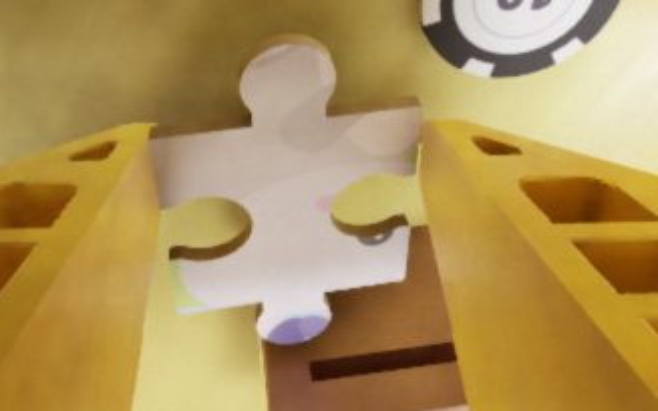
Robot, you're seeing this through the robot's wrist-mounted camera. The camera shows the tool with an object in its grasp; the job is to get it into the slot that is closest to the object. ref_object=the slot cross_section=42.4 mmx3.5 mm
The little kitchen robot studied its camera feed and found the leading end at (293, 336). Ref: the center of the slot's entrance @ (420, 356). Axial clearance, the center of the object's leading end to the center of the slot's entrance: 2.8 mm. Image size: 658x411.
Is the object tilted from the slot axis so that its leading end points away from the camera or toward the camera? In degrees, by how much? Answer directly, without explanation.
away, 1°
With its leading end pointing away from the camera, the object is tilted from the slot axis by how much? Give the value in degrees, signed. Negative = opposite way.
1
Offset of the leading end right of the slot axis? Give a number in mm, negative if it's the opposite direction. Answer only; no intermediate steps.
-24
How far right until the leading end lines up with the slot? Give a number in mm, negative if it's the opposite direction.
24
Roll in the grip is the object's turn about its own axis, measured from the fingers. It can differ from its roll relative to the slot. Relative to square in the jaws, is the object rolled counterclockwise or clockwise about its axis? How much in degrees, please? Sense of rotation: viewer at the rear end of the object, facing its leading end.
counterclockwise, 7°
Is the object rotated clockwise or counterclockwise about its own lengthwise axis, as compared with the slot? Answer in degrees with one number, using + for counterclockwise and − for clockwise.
1
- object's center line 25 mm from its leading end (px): (291, 252)
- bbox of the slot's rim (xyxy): [308, 331, 530, 382]
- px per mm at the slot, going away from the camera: 5.6
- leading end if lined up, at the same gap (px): (421, 347)
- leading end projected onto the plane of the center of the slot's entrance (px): (293, 345)
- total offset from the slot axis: 24 mm
